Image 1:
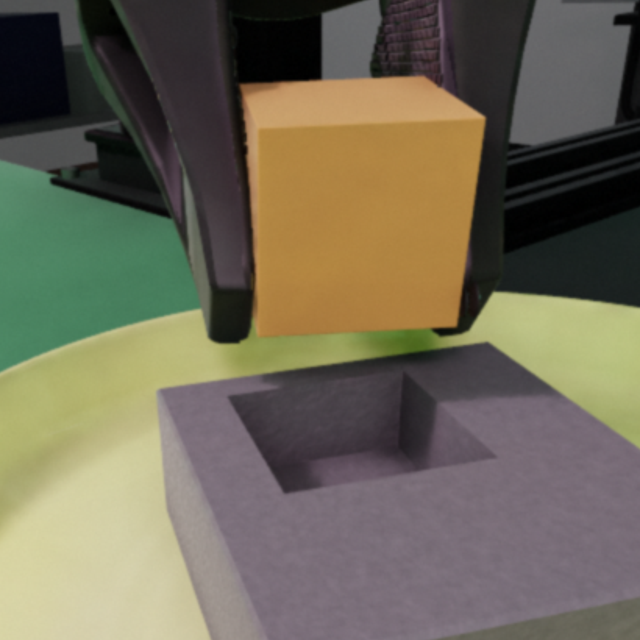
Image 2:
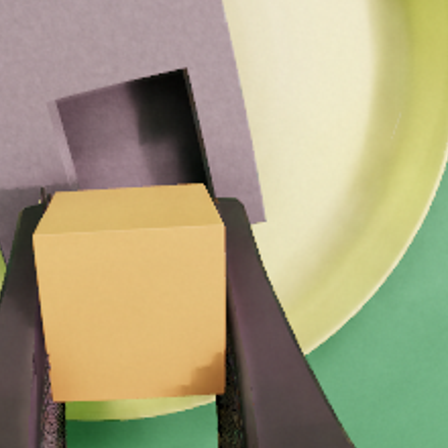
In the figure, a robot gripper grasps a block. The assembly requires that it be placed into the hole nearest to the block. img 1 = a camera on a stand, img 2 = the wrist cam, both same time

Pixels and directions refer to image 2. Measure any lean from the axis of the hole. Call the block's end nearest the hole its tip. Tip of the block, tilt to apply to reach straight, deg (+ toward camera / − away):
4°
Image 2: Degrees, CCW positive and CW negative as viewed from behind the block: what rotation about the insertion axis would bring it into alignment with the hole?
10°
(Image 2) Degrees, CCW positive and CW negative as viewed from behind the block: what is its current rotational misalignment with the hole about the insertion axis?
-10°
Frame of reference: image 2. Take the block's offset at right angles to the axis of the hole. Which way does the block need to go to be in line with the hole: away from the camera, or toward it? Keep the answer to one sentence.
It needs to go toward the camera.
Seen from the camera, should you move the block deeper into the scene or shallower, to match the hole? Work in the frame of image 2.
Shallower
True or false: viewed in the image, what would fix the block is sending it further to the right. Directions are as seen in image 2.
True
